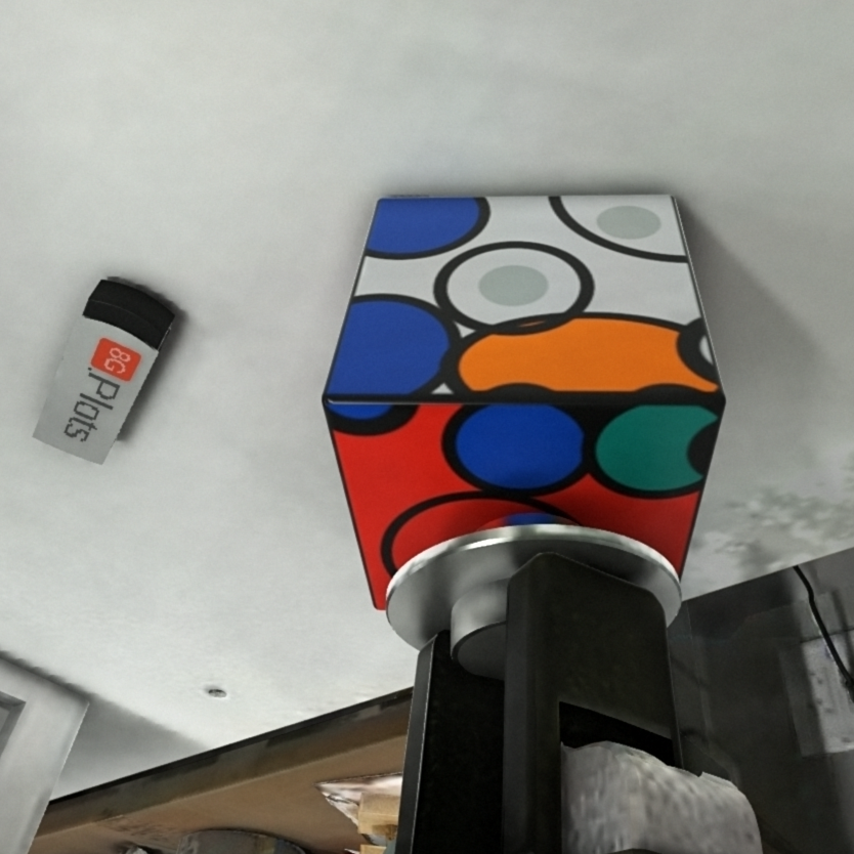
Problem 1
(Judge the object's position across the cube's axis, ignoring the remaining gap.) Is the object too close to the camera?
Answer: No.
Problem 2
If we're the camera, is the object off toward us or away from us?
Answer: away from us
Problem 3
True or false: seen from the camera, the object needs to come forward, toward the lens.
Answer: True
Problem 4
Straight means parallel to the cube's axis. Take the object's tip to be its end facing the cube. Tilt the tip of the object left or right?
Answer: Right
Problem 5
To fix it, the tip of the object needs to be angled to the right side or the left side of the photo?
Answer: It needs to be angled to the right side.
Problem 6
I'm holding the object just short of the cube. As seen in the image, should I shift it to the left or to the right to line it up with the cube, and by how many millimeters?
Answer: To the left, 1.3 mm
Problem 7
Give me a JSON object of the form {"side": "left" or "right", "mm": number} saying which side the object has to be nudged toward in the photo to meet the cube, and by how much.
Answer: {"side": "left", "mm": 1.3}
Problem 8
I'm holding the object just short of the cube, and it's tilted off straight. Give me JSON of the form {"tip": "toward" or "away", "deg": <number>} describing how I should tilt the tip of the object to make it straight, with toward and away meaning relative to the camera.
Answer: {"tip": "away", "deg": 5}
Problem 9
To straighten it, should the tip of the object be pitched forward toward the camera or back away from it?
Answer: The tip should be pitched back away from the camera.
